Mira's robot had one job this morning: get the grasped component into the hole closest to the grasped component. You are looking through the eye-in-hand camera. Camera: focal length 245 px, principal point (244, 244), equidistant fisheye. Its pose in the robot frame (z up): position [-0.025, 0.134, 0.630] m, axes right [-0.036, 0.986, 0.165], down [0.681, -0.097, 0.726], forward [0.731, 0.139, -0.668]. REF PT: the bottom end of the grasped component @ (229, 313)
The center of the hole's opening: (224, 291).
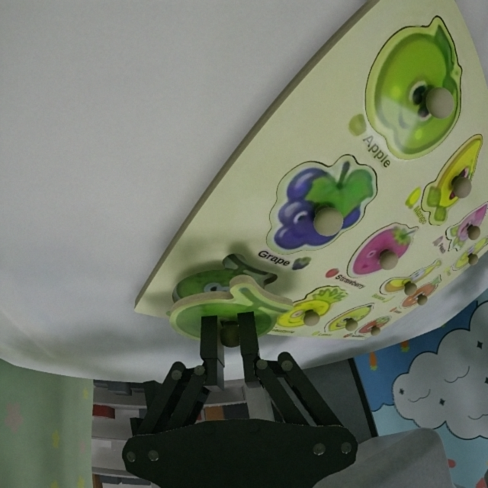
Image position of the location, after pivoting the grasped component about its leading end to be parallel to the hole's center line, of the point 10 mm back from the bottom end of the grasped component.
(232, 332)

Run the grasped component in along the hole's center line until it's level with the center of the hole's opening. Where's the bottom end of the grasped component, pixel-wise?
(224, 279)

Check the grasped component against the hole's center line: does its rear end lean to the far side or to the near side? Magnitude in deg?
1° to the near side

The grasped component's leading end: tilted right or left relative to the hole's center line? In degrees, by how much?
5° right

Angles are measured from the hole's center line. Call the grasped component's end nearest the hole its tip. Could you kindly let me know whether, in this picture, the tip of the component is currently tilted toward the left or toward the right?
The tip is tilted toward the right.

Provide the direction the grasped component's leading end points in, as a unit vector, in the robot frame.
[0.00, 0.09, -1.00]

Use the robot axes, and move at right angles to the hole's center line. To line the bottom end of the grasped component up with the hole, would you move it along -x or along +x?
+x

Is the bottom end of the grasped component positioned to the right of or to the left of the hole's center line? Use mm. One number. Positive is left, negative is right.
-1.0

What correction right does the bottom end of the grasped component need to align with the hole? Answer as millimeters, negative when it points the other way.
-1.0

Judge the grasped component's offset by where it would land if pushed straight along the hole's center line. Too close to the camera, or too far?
Too close.
